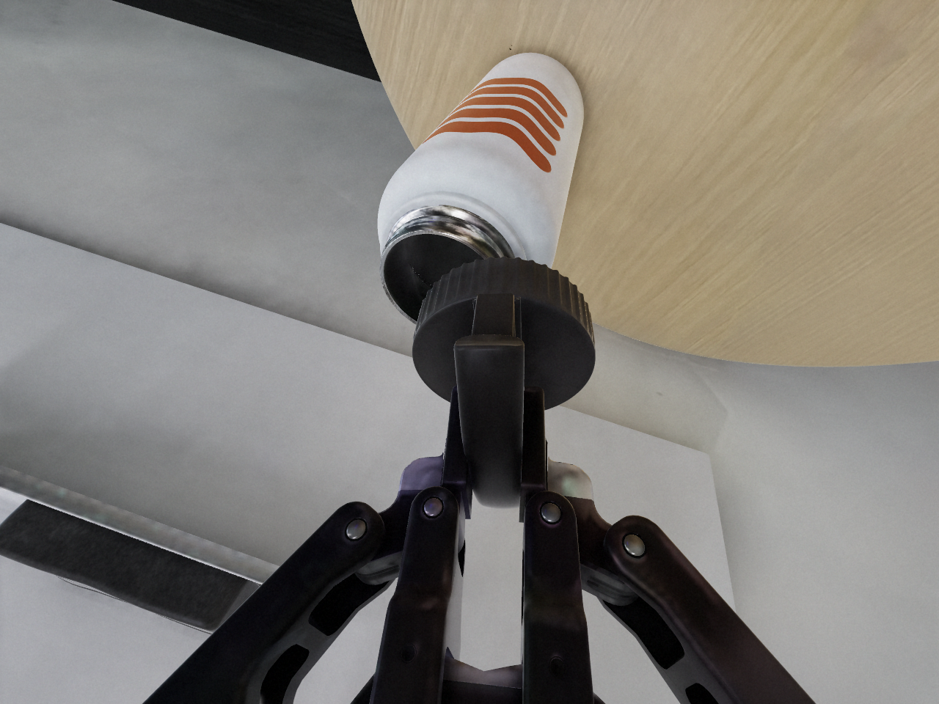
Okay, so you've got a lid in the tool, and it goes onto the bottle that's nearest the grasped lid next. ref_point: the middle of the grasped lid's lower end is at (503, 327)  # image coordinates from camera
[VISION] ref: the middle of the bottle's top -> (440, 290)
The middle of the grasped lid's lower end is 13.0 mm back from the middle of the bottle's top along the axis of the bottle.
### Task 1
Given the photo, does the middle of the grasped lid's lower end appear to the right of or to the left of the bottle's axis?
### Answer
Right
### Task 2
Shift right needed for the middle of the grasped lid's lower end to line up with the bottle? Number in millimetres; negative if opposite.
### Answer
-30.6
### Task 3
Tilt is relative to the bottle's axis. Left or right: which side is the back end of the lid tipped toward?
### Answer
Right
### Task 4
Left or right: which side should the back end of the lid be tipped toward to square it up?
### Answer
Left
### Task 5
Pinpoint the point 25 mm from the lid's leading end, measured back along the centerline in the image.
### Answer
(501, 375)
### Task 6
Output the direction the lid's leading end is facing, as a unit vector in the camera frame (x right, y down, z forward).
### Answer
[0.09, -0.74, 0.67]
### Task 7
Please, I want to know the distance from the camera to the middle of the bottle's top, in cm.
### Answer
17.3 cm
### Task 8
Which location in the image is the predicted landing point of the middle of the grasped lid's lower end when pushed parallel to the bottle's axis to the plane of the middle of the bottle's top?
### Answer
(509, 307)
